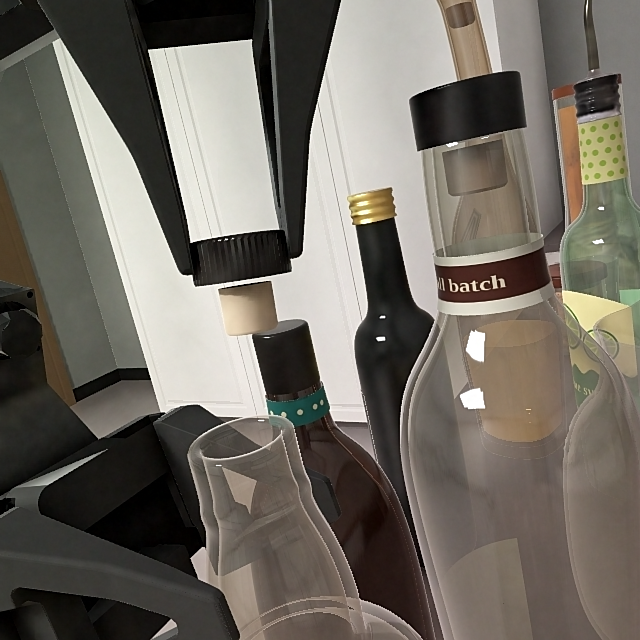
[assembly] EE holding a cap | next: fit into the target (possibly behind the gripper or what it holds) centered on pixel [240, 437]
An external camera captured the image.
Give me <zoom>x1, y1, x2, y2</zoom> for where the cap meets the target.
<zoom>70, 230, 460, 620</zoom>
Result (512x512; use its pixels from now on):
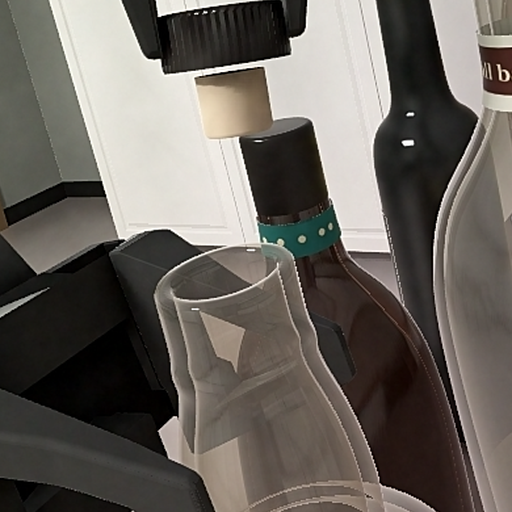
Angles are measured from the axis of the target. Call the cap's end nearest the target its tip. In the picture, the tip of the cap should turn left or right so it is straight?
right
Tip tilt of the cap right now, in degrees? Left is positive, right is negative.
+5°
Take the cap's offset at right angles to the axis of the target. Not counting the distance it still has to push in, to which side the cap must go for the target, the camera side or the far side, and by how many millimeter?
To the camera side, 12.0 mm.
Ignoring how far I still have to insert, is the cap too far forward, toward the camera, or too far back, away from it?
It's too far back.
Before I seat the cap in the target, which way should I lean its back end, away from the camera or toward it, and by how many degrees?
Toward the camera, by 6 degrees.
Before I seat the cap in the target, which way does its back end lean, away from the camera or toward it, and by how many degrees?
Away from the camera, by 6 degrees.
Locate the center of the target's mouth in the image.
(223, 272)
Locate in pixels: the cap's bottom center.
(239, 132)
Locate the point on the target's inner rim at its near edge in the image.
(227, 294)
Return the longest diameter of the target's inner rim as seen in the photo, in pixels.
111 px
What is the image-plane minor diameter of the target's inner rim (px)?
41 px
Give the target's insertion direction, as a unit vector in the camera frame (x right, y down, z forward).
[0.21, 0.95, 0.22]
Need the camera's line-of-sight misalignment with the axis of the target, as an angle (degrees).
68 degrees
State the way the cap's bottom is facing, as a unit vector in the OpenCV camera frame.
[0.15, 0.98, 0.11]
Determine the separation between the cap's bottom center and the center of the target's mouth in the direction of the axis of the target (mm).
25.8 mm
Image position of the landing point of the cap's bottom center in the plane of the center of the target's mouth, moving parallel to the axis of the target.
(265, 240)
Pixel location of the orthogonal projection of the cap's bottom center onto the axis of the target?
(193, 157)
